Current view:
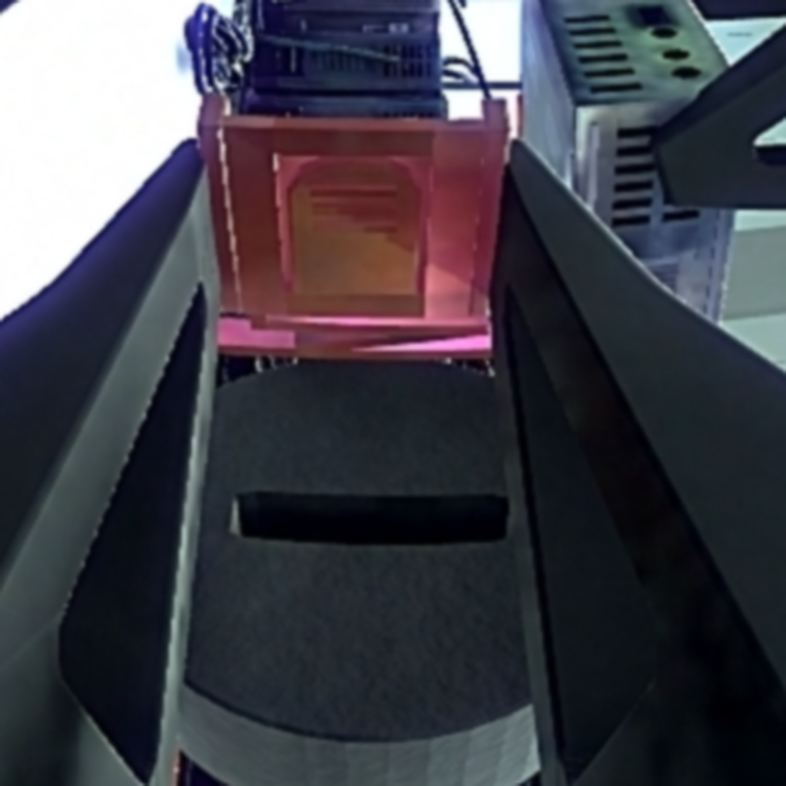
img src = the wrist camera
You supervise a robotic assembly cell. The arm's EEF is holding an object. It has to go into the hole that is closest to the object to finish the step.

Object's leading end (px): (356, 346)
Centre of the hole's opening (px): (372, 519)
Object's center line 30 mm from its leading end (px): (354, 160)
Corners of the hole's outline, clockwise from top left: (236, 489), (510, 493), (515, 542), (228, 538)
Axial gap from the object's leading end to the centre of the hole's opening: 33.3 mm
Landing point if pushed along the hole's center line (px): (357, 520)
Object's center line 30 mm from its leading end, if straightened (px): (356, 126)
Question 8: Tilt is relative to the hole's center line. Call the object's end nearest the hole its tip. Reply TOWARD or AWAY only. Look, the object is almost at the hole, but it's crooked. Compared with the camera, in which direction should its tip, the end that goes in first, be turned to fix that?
TOWARD
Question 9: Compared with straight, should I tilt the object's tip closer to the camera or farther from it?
Closer to the camera.
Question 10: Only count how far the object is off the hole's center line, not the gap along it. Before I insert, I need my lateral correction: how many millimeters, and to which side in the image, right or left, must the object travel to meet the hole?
2.0 mm, right
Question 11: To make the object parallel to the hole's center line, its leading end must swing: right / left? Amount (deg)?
0°
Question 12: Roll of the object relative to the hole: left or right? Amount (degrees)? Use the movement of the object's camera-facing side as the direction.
0°
